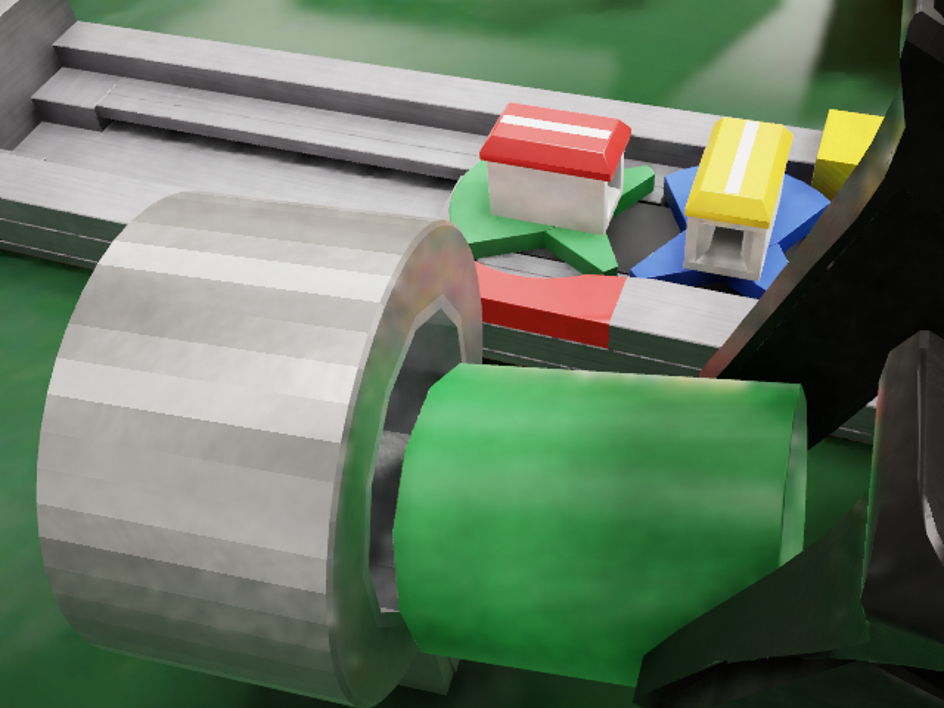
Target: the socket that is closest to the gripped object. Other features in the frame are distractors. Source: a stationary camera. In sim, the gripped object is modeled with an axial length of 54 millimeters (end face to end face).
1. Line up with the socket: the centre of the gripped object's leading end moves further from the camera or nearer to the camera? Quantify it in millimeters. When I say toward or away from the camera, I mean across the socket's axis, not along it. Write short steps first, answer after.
Leading end at (452, 507), socket at (421, 461)
Gap along the axis ≈ 3.8 mm
Pushed straight in, it lands at (430, 503)
Its miss has a component of 15.9 px further from the camera
Scale that way ≈ 1.55 px/mm
Offset = 15.9 / 1.55 = 10.3 mm
Answer: 10.3 mm nearer
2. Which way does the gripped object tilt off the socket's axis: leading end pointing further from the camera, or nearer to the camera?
further
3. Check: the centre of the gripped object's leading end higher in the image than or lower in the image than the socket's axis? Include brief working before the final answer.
Leading end at (452, 507), socket at (421, 461)
Gap along the axis ≈ 3.8 mm
Pushed straight in, it lands at (430, 503)
Its miss has a component of 40.4 px toward the bottom of the picture
Scale that way ≈ 6.26 px/mm
Offset = 40.4 / 6.26 = 6.5 mm
Answer: lower
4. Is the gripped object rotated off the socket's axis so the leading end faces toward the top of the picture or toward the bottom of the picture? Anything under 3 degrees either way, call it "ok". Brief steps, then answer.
Leading end at (452, 507)
50 mm back along its center line: (765, 542)
If it were straight, that would be at (764, 563)
The difference has a component of 21.3 px toward the top of the picture
At about 6.68 px/mm, that's 21.3 / 6.68 = 3.2 mm
Its rear end leans asin(3.2 / 50) = 4° that way, so its leading end points toward the bottom of the picture
Answer: down
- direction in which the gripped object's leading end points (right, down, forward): [-0.93, -0.05, 0.35]
